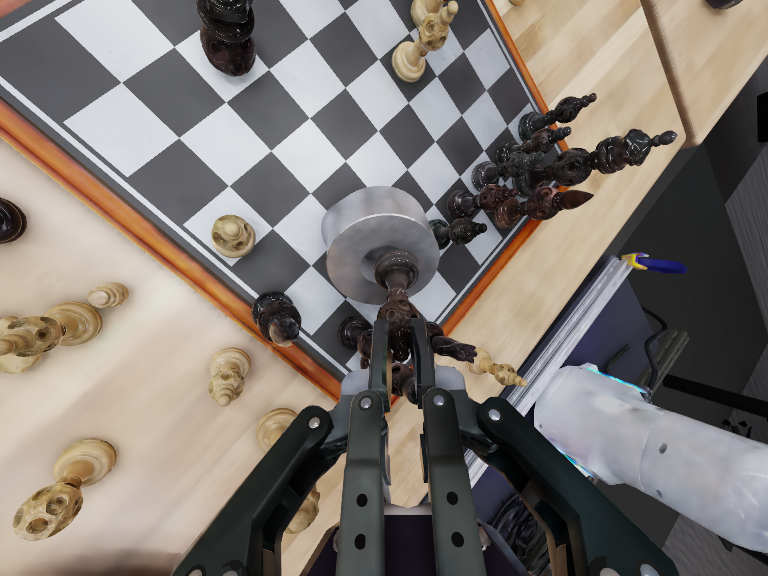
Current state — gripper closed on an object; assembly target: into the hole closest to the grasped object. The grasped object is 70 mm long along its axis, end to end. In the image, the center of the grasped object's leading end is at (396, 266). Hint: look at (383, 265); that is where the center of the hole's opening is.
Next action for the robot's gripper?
Tilt the object's tail end 6° to the right, pivoting on its leading end. Move the object 7.7 mm to the left and 1.2 mm away from the viewer. Then push it straight in.
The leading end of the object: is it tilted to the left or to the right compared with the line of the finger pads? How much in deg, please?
0°
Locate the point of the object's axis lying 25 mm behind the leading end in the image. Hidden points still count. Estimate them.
(398, 293)
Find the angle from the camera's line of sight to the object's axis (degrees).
39
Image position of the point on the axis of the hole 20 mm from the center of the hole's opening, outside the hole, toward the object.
(387, 285)
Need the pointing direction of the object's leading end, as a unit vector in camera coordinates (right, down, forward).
[-0.01, -0.68, 0.73]
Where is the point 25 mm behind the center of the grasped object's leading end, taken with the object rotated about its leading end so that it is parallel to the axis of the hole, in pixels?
(402, 293)
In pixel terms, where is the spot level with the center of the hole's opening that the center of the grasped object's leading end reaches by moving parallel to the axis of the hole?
(395, 261)
